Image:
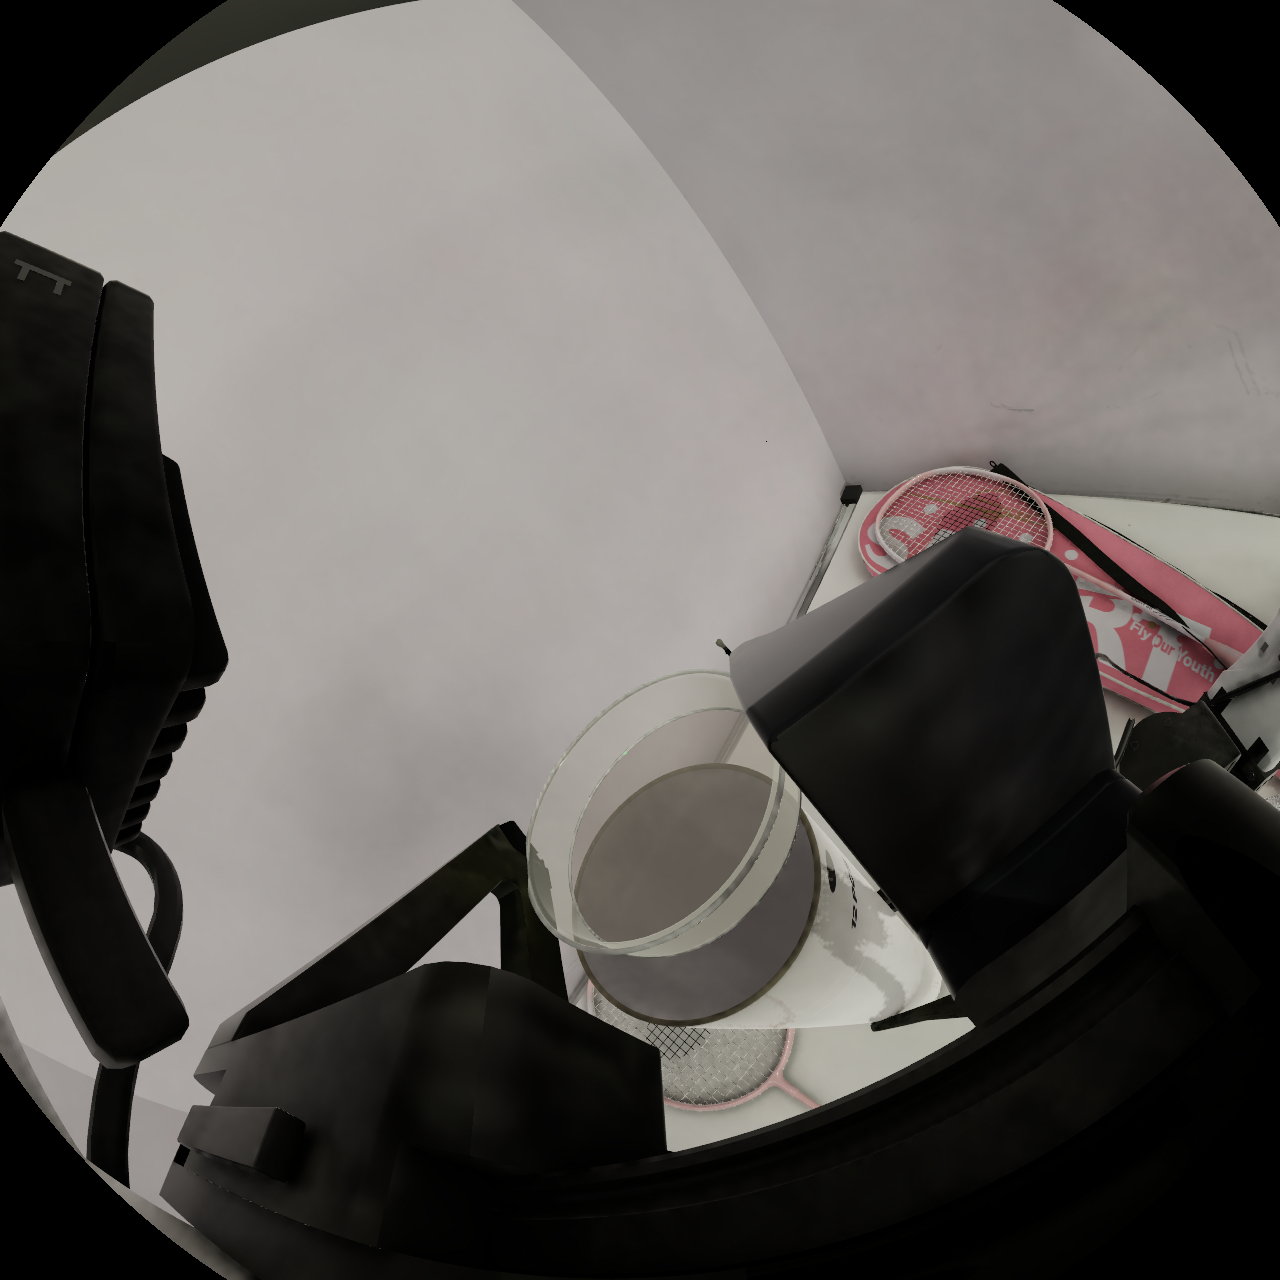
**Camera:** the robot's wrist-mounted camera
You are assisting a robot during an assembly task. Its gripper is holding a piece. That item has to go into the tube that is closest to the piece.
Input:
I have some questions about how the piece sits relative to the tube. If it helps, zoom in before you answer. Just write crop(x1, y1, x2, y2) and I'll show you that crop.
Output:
crop(440, 500, 1050, 1110)
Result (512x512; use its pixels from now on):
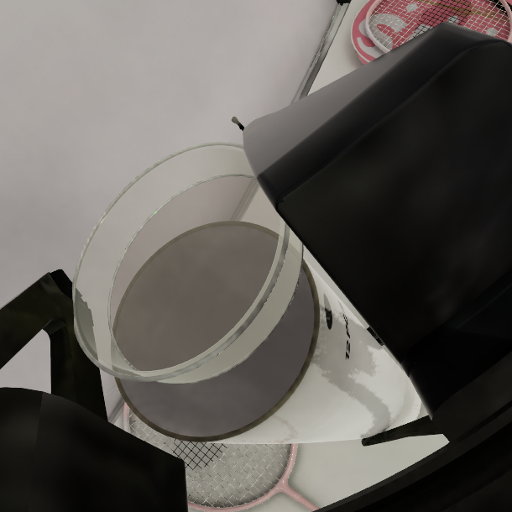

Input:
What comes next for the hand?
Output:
Tilt the piece's tail end 6° toward the camera, pivoting on its leading end. Shift the piece 11.5 mm down in the image and 3.8 mm toward the camera. Then slide it straight in.
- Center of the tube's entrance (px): (202, 325)
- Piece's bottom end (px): (195, 271)
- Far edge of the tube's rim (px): (134, 280)
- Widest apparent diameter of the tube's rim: 222 px
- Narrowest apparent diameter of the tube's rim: 187 px
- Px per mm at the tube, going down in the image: 3.6
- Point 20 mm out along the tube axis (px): (161, 304)
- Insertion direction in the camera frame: [0.55, 0.60, 0.58]
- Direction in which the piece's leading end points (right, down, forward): [0.61, 0.63, 0.49]
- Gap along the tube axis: 10.8 mm
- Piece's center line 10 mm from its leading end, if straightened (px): (174, 257)
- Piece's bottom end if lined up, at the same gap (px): (181, 314)
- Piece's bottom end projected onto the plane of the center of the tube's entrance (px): (214, 284)
